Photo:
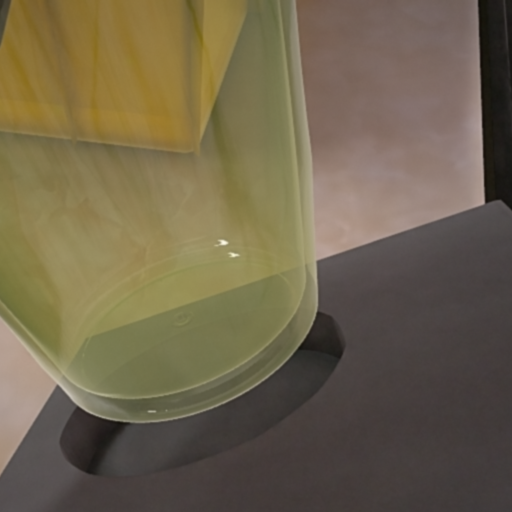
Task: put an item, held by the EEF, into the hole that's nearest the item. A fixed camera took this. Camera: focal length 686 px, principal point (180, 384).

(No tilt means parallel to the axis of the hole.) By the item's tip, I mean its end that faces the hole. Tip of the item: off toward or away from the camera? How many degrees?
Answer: Away, 14°

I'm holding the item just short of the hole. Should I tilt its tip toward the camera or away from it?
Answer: Toward the camera.

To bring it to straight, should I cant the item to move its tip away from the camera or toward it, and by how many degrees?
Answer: Tip toward the camera, 14°

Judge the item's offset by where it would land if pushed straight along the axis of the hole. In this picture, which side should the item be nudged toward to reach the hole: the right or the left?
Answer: It should be nudged toward the left.

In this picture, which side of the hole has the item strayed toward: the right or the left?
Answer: It has strayed toward the right.

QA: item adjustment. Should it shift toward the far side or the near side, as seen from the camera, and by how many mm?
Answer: Near side, 10.9 mm

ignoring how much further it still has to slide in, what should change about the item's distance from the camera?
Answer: make it closer

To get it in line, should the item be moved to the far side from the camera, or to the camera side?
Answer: To the camera side, 10.9 mm.
